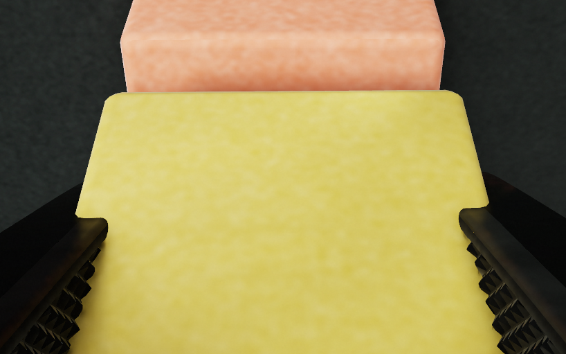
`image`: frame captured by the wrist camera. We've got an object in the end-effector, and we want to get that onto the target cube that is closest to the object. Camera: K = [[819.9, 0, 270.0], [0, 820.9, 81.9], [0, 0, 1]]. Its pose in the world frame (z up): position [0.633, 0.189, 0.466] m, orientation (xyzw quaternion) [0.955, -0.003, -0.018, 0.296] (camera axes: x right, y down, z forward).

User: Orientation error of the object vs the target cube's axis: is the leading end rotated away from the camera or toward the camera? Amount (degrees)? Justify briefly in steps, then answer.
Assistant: If it were straight, the object would be seen about 43° from end-on
It's seen about 48° from end-on
Its back end leans 48 - 43 = 5° away from the camera, so its leading end points toward the camera
Answer: 5 degrees toward
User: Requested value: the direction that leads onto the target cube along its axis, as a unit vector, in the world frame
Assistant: [0.00, 0.00, -1.00]
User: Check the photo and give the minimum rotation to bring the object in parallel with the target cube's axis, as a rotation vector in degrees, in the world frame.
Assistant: [-5, -1, 0]
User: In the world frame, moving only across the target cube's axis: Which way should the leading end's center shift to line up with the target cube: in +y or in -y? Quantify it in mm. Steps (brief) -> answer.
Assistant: Move right ≈ -0.4 mm, along [1.00, -0.03, 0.00]
Move away from the camera ≈ -0.2 mm, along [-0.03, -1.00, 0.00]
y: -0.4 × -0.03 + -0.2 × -1.0 = 0.2 mm
Answer: 0.2 mm +y
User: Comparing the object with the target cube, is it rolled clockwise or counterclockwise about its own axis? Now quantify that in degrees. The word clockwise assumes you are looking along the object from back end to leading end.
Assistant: 0 degrees
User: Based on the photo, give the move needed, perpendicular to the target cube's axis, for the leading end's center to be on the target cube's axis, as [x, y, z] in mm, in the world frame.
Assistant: [-0.4, 0.3, 0.0]
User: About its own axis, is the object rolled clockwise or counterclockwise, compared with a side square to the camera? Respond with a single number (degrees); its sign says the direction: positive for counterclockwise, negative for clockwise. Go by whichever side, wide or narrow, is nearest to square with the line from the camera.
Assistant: 1
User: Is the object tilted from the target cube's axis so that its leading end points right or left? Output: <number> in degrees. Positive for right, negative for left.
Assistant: -1
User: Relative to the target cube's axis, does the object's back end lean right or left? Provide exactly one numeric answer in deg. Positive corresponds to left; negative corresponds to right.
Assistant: -1
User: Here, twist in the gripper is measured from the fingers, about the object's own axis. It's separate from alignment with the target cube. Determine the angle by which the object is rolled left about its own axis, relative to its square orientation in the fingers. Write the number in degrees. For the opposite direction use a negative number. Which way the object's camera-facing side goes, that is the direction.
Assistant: -1
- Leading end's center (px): (284, 207)
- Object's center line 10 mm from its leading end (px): (284, 282)
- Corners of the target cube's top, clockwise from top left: (116, 38), (447, 39), (418, 271), (149, 268)
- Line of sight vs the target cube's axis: 40 degrees
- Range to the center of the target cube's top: 9.6 cm
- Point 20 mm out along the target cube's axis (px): (277, 301)
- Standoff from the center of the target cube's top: 6.6 mm
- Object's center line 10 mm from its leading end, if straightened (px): (283, 276)
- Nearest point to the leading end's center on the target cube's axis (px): (281, 205)
